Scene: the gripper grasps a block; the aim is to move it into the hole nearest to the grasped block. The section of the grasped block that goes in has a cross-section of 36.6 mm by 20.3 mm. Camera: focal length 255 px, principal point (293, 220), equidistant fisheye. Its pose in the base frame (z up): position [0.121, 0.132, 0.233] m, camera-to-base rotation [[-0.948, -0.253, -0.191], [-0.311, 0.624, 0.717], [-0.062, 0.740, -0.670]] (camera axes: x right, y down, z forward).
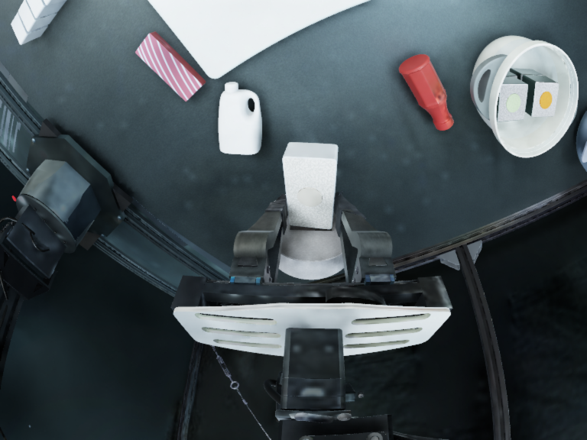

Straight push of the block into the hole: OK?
No. Turn the block 7 degrees counterclockwise, as seen from its rear end. Then guide it straight in.

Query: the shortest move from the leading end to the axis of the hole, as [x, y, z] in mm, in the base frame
[0.5, 0.2, 0.1]

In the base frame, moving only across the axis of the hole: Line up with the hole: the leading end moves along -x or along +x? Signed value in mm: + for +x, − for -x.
0.5

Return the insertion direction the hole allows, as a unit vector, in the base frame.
[-0.34, 0.94, 0.00]

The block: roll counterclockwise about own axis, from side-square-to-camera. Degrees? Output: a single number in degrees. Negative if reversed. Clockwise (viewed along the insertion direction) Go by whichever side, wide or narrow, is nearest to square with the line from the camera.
-7

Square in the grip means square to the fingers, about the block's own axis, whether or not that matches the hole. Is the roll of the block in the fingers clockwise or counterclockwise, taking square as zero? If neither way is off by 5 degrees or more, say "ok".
clockwise

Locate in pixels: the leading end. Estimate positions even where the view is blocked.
(311, 219)

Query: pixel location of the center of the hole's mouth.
(311, 220)

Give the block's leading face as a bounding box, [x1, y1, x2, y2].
[289, 209, 333, 230]

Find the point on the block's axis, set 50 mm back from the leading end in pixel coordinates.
(311, 172)

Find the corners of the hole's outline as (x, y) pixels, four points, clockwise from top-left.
(290, 210), (332, 211), (333, 231), (288, 229)

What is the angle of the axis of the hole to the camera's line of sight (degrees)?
42 degrees

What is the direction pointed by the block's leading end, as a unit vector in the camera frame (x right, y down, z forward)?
[0.05, 0.68, 0.73]

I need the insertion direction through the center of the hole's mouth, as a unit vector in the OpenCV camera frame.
[0.04, 0.67, 0.74]

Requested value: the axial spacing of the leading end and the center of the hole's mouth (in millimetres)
1.8 mm

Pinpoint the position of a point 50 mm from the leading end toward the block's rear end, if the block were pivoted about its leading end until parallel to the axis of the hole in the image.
(312, 173)

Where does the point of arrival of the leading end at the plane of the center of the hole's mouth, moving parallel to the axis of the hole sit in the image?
(311, 220)
